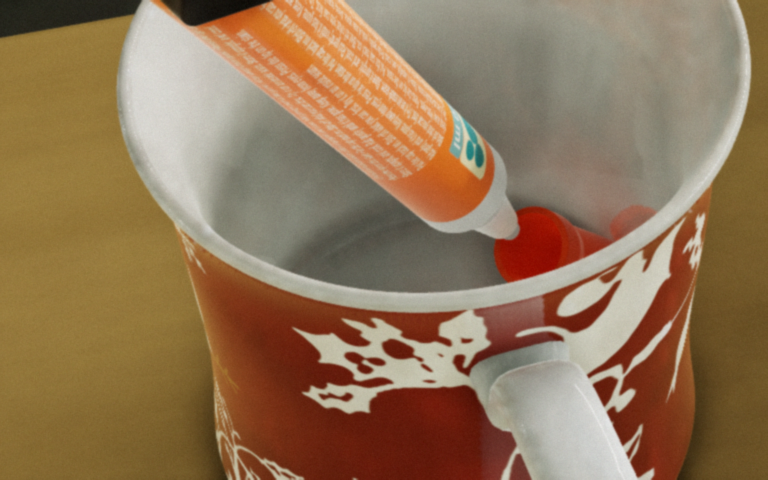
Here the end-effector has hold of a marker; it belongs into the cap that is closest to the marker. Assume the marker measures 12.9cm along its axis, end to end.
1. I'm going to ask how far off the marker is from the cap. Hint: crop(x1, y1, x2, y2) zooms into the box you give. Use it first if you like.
crop(410, 130, 600, 320)
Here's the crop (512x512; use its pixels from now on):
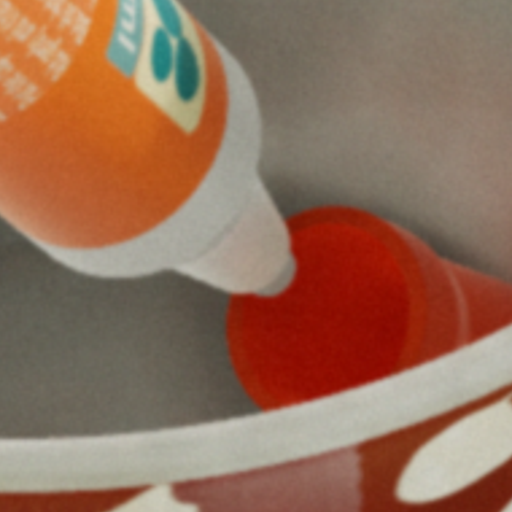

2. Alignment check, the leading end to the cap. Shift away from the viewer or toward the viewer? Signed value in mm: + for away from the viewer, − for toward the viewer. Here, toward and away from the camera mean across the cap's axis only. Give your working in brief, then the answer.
Leading end at [273, 273], cap at [324, 318]
Gap along the axis ≈ 4.2 mm
Pushed straight in, it lands at [304, 282]
Its miss has a component of 28.9 px away from the viewer
Scale that way ≈ 12.9 px/mm
Offset = 28.9 / 12.9 = 2.2 mm
So: -2.2

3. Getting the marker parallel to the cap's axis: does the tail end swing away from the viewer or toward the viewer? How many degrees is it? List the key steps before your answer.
Leading end at [273, 273]
30 mm back along its center line: [102, 121]
If it were straight, that would be at [27, 202]
The difference has a component of 42.8 px toward the viewer
At about 13.69 px/mm, that's 42.8 / 13.69 = 3.1 mm
Its tail end leans asin(3.1 / 30) = 6° that way, so its leading end points away from the viewer
So: 6° away

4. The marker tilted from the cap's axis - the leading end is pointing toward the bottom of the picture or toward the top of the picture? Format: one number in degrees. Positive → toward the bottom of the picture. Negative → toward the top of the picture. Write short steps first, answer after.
Leading end at [273, 273]
30 mm back along its center line: [102, 121]
If it were straight, that would be at [27, 202]
The difference has a component of 98.4 px toward the top of the picture
At about 16.58 px/mm, that's 98.4 / 16.58 = 5.9 mm
Its tail end leans asin(5.9 / 30) = 11° that way, so its leading end points toward the bottom of the picture
So: +11

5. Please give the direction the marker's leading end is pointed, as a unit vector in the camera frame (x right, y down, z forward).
[0.42, 0.30, 0.86]
